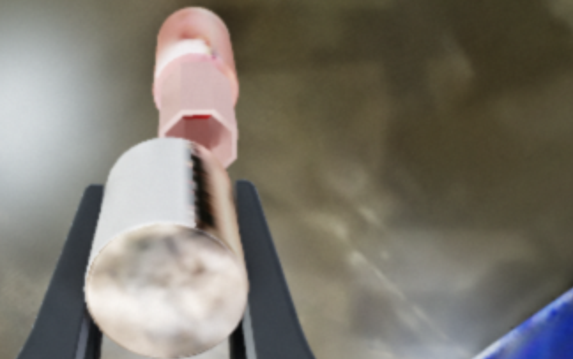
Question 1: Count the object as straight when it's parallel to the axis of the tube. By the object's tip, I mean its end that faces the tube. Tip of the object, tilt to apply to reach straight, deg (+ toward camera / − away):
6.2°
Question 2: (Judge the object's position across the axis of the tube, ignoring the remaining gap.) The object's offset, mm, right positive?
-6.6 mm
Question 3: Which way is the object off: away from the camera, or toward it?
toward
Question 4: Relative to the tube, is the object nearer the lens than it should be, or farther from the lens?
Nearer
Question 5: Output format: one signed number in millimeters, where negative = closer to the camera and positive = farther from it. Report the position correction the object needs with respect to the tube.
4.6
